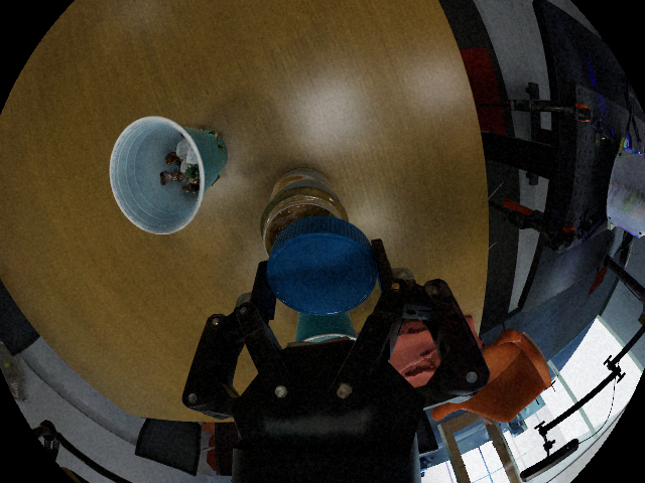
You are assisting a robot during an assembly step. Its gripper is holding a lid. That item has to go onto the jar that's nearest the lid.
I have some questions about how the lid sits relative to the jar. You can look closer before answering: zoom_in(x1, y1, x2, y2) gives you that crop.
zoom_in(240, 170, 430, 360)
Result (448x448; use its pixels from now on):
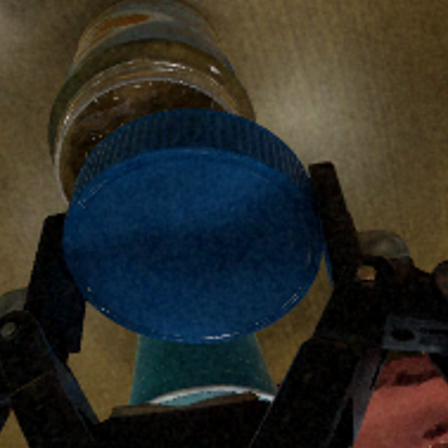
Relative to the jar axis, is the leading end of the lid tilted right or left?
right
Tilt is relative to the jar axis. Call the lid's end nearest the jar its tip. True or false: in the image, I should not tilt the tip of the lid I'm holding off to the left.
False
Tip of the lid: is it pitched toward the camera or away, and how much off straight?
Toward, 4.7°
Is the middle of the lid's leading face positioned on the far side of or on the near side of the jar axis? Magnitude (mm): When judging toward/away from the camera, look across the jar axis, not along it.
far side, 7 mm
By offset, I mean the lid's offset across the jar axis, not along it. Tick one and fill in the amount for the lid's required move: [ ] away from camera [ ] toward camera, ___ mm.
Toward camera, 7 mm
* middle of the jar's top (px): (153, 171)
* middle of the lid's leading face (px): (193, 217)
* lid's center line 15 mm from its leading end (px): (192, 250)
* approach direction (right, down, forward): [-0.08, -0.46, 0.88]
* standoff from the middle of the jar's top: 18 mm
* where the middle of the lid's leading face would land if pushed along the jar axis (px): (188, 186)
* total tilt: 7.9°
